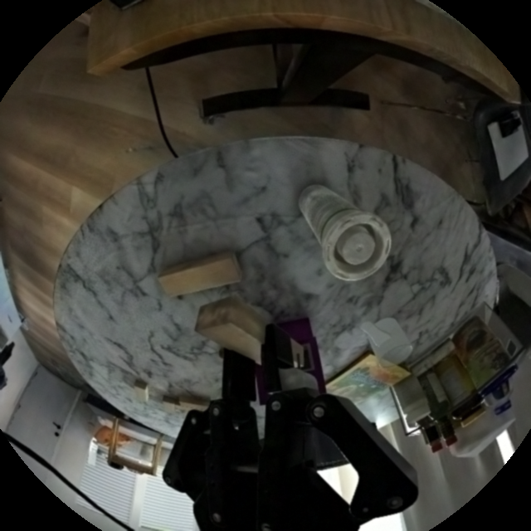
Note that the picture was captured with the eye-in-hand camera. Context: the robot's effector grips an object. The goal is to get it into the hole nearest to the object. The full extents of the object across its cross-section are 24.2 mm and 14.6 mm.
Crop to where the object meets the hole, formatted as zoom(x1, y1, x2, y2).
zoom(200, 240, 380, 420)
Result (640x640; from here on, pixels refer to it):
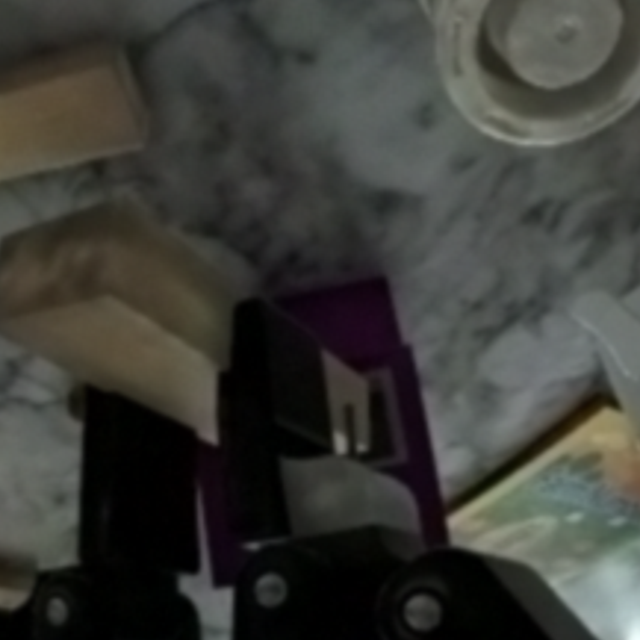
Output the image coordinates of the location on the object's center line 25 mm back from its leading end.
(248, 387)
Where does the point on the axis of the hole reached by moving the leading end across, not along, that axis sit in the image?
(318, 425)
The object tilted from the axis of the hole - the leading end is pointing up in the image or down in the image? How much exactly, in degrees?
14° down
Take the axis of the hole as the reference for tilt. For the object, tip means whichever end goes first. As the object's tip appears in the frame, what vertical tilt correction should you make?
Tip tilted up
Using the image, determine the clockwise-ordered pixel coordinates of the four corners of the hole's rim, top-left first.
(256, 399), (380, 376), (395, 456), (269, 479)
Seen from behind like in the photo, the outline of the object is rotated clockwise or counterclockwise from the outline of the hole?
clockwise
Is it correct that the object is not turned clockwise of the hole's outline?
No
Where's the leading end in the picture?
(314, 424)
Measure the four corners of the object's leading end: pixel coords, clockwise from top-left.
(263, 400), (368, 380), (370, 450), (261, 465)
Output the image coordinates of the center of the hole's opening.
(325, 428)
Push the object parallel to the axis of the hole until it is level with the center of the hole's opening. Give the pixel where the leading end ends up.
(321, 428)
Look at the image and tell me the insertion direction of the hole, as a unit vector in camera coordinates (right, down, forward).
[0.20, 0.46, 0.86]
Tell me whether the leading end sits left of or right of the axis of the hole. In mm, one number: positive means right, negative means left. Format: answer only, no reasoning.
-0.7
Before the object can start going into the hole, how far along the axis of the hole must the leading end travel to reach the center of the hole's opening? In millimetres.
Unclear from nearly end-on: probably 3 to 22 mm. A look from the side would help.
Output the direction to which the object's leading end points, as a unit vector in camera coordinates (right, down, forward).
[0.54, 0.59, 0.60]
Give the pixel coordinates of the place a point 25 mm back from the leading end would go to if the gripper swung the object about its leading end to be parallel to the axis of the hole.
(299, 418)
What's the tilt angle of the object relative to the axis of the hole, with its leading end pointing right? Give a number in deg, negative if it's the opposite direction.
+22
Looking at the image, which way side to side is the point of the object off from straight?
Right
